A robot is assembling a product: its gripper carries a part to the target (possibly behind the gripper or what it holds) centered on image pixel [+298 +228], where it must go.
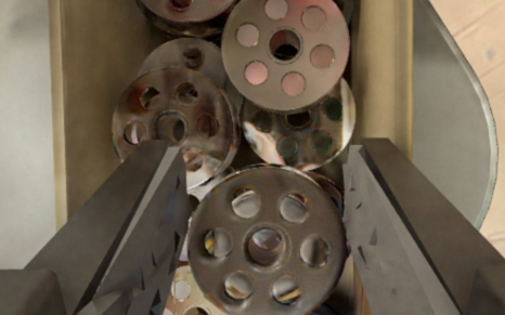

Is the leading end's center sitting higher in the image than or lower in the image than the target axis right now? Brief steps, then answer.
Leading end at (267, 232), target at (298, 228)
Gap along the axis ≈ 18.3 mm
Pushed straight on, it lands at (273, 218)
Its miss has a component of 10.2 px up in the image
Scale that way ≈ 4.34 px/mm
Offset = 10.2 / 4.34 = 2.4 mm
Answer: Higher
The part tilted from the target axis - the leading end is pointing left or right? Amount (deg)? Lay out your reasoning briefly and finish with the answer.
Leading end at (267, 232)
10 mm back along its center line: (266, 246)
If it were straight, that would be at (262, 243)
The difference has a component of 3.9 px right
At about 6.05 px/mm, that's 3.9 / 6.05 = 0.6 mm
Its back end leans asin(0.6 / 10) = 3° that way, so its leading end points left
Answer: Left, 3°
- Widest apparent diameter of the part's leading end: 140 px
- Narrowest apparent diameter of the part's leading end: 137 px
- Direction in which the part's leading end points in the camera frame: [0.02, -0.06, 1.00]
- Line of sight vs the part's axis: 13°
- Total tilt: 4°
